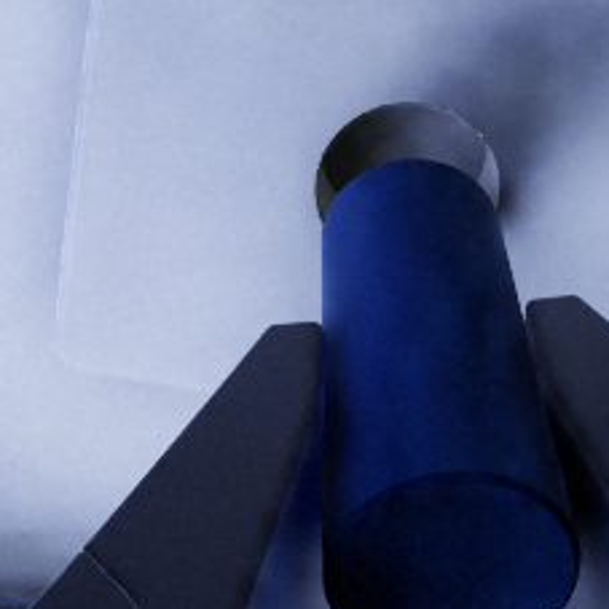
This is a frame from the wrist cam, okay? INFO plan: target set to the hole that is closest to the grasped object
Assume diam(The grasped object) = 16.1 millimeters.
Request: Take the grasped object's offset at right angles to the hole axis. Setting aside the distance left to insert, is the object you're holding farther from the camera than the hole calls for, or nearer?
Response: Farther
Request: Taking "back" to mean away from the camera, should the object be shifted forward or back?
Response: forward
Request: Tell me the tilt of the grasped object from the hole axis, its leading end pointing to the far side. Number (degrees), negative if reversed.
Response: -6.3
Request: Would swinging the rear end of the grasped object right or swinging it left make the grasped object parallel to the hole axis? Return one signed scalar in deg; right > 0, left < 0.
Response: -0.9
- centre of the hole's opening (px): (407, 189)
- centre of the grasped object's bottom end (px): (410, 237)
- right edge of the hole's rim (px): (498, 180)
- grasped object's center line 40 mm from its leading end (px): (442, 495)
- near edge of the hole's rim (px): (399, 102)
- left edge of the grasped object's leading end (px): (321, 246)
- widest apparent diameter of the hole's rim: 182 px
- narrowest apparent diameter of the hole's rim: 169 px
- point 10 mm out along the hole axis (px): (410, 226)
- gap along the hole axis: 4.4 mm
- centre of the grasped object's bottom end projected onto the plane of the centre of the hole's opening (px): (409, 221)
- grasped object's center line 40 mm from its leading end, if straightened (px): (428, 441)
